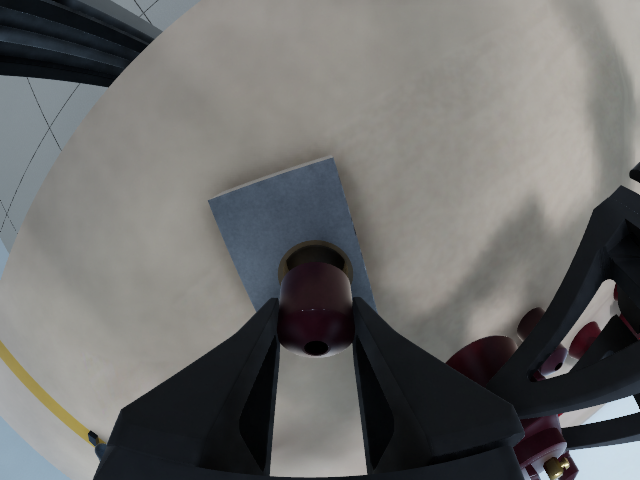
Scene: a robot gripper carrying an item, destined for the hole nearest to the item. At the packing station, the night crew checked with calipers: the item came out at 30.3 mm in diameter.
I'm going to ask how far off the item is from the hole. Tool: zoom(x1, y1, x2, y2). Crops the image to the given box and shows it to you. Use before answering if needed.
zoom(240, 200, 400, 360)
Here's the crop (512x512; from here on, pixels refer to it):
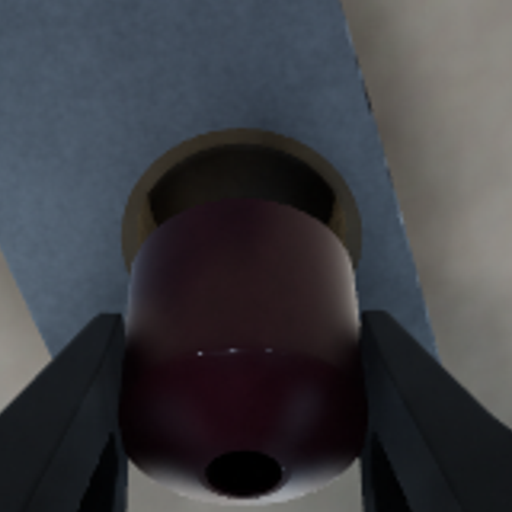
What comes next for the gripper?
Swing the item's tail end 13° to the near side, pivoting on its leading end. Shift the item 1 mm to the far side. Then slide it straight in.
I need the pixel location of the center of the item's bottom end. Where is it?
(242, 286)
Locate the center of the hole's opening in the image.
(241, 242)
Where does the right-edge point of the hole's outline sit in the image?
(347, 242)
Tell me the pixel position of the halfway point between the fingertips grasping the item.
(242, 350)
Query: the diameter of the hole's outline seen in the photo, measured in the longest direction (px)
211 px
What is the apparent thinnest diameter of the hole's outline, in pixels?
189 px
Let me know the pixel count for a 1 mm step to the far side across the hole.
6.0
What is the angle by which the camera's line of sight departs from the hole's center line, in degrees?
26°
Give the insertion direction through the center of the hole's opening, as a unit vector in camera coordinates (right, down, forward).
[-0.01, -0.33, 0.94]
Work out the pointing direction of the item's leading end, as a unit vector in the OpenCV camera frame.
[-0.02, -0.53, 0.85]
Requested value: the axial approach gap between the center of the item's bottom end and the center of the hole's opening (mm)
15 mm
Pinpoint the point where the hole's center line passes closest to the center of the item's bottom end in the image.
(241, 289)
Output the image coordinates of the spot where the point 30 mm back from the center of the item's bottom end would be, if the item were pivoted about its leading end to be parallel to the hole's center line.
(241, 418)
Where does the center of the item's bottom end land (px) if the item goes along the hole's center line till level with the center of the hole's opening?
(242, 239)
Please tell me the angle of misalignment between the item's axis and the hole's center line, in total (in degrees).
13°
